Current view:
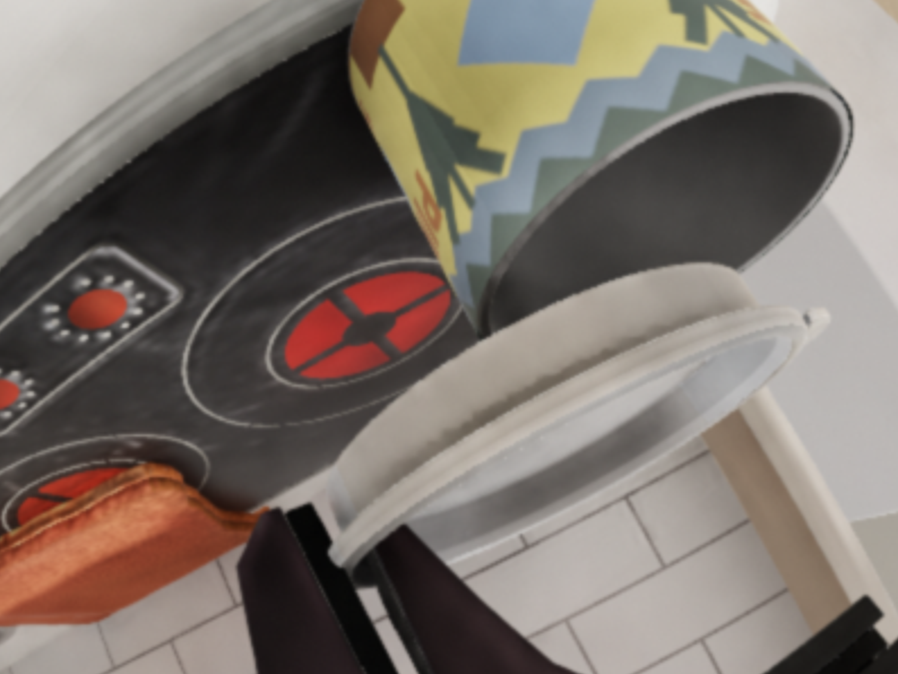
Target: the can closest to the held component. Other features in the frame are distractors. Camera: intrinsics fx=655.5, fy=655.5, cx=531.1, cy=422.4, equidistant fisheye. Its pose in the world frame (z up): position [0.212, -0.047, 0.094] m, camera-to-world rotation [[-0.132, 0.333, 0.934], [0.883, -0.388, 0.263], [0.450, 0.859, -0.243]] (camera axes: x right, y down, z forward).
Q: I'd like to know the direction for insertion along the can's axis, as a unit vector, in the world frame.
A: [0.00, 0.00, -1.00]

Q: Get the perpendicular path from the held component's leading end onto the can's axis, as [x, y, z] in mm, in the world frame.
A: [-3.5, 28.3, 0.0]

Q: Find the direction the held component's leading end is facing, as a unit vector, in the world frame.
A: [0.00, -0.01, -1.00]

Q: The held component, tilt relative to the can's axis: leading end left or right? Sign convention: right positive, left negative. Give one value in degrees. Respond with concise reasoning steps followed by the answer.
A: Leading end at (543, 405)
10 mm back along its center line: (580, 475)
If it were straight, that would be at (580, 475)
The difference has a component of 0.4 px right
At about 8.06 px/mm, that's 0.4 / 8.06 = 0.0 mm
Its back end leans asin(0.0 / 10) = 0° that way
Answer: 0

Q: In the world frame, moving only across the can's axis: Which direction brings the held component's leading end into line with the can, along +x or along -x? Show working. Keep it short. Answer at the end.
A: Move right ≈ 26.8 mm, along [-0.46, 0.89, 0.00]
Move to the far side ≈ 9.8 mm, along [0.89, 0.46, 0.00]
x: 26.8 × -0.46 + 9.8 × 0.89 = -3.6 mm
Answer: -x

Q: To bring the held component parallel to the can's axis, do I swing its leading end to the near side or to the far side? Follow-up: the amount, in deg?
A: 0°

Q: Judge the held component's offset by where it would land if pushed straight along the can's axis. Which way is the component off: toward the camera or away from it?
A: Toward the camera, 9.8 mm.

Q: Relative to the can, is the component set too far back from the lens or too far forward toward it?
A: Too far forward toward the lens, 9.8 mm.

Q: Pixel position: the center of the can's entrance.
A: (677, 242)

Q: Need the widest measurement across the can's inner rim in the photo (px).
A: 409

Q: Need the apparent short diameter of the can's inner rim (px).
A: 159

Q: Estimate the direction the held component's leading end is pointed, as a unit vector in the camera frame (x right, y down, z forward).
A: [-0.46, -0.86, 0.24]

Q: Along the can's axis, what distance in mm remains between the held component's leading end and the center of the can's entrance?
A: 13.3 mm

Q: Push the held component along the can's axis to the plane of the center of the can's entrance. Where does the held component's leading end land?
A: (497, 319)
